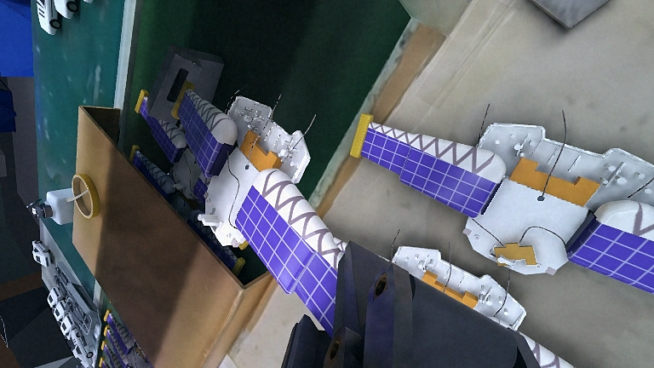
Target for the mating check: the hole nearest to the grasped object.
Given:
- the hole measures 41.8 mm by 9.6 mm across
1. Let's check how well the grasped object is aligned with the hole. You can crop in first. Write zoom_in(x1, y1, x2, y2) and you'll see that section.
zoom_in(120, 40, 290, 210)
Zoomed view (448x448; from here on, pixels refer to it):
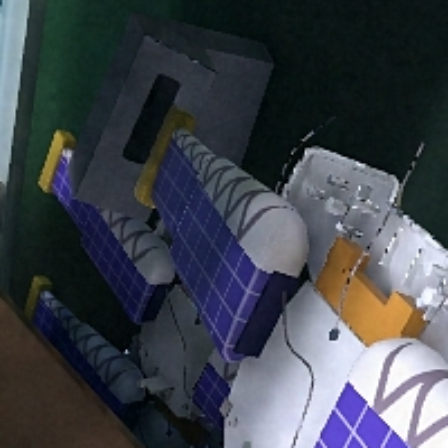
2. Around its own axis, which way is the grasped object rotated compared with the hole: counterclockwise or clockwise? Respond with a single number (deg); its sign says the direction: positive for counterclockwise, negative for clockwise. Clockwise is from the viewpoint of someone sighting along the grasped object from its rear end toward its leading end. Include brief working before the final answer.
Across its leading end, its midline runs from [141, 197] to [181, 107]
Matched to the hole, that would run from [142, 197] to [180, 107]
So it's rolled about 1° clockwise
Answer: -1
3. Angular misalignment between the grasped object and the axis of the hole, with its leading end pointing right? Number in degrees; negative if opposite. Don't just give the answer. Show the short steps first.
Leading end at [161, 152]
50 mm back along its center line: [200, 201]
If it were straight, that would be at [185, 212]
The difference has a component of 17.8 px right
At about 2.98 px/mm, that's 17.8 / 2.98 = 6.0 mm
Its rear end leans asin(6.0 / 50) = 7° that way, so its leading end points left
Answer: -7
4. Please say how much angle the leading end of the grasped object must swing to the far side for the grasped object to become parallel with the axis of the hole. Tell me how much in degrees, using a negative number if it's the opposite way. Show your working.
Leading end at [161, 152]
50 mm back along its center line: [200, 201]
If it were straight, that would be at [185, 212]
The difference has a component of 6.5 px to the near side
At about 2.59 px/mm, that's 6.5 / 2.59 = 2.5 mm
Its rear end leans asin(2.5 / 50) = 3° that way, so its leading end points to the far side
Answer: -3
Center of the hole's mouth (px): [151, 120]
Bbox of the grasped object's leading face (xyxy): [131, 102, 191, 200]
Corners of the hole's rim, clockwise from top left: [158, 72], [182, 83], [143, 166], [120, 157]
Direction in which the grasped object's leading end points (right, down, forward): [-0.60, -0.54, 0.58]
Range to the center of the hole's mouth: 36.6 cm
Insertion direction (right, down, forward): [-0.50, -0.63, 0.60]
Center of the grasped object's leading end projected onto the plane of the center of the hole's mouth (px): [147, 118]
